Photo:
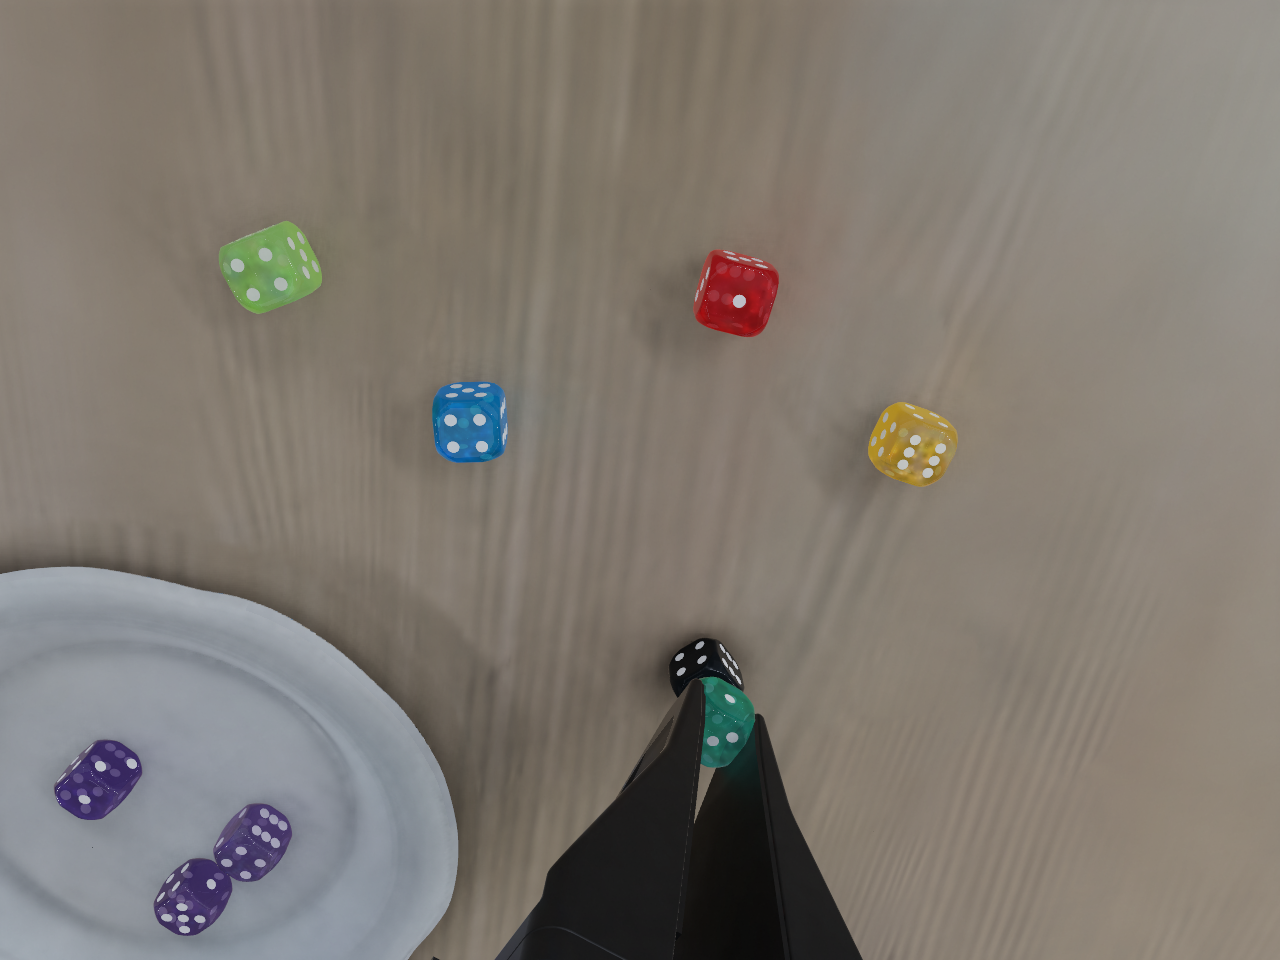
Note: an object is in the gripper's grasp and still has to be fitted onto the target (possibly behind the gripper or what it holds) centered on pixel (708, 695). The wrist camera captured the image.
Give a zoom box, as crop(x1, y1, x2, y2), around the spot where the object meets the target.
crop(630, 610, 800, 780)
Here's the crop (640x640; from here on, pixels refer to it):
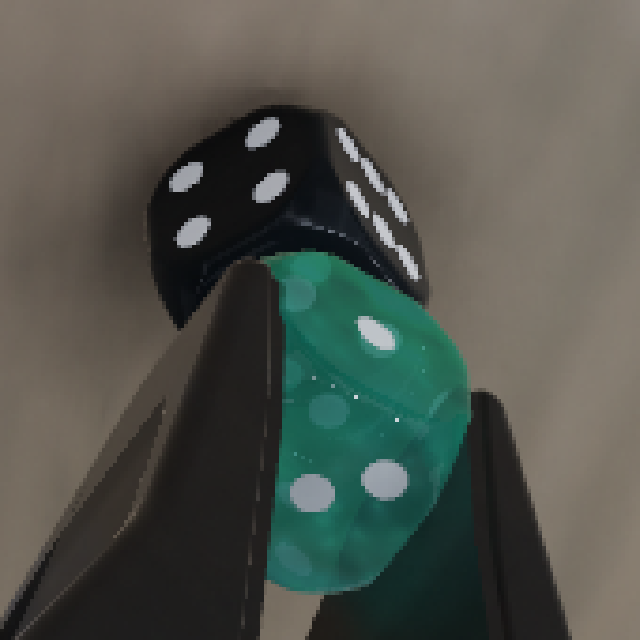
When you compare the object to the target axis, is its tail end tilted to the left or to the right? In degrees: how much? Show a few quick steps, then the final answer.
Leading end at (312, 352)
10 mm back along its center line: (312, 451)
If it were straight, that would be at (329, 462)
The difference has a component of 14.8 px to the left
At about 17.41 px/mm, that's 14.8 / 17.41 = 0.9 mm
Its tail end leans asin(0.9 / 10) = 5° that way, so its leading end points to the right
Final answer: left, 5 degrees
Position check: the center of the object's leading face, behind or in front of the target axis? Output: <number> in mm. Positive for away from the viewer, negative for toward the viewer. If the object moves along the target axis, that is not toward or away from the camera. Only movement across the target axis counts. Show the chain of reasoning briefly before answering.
Leading end at (312, 352), target at (297, 321)
Gap along the axis ≈ 9.4 mm
Pushed straight on, it lands at (297, 256)
Its miss has a component of 64.5 px toward the viewer
Scale that way ≈ 12.95 px/mm
Offset = 64.5 / 12.95 = 5.0 mm
Final answer: -5.0
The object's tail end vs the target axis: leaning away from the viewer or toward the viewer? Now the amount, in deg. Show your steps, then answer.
Leading end at (312, 352)
10 mm back along its center line: (312, 451)
If it were straight, that would be at (329, 462)
The difference has a component of 12.8 px toward the viewer
At about 13.83 px/mm, that's 12.8 / 13.83 = 0.9 mm
Its tail end leans asin(0.9 / 10) = 5° that way, so its leading end points away from the viewer
Final answer: toward, 5 degrees
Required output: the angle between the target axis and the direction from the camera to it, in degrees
38 degrees
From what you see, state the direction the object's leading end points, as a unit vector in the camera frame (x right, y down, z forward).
[0.07, -0.34, 0.94]
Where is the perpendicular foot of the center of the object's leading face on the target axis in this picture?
(311, 419)
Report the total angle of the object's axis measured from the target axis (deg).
7 degrees
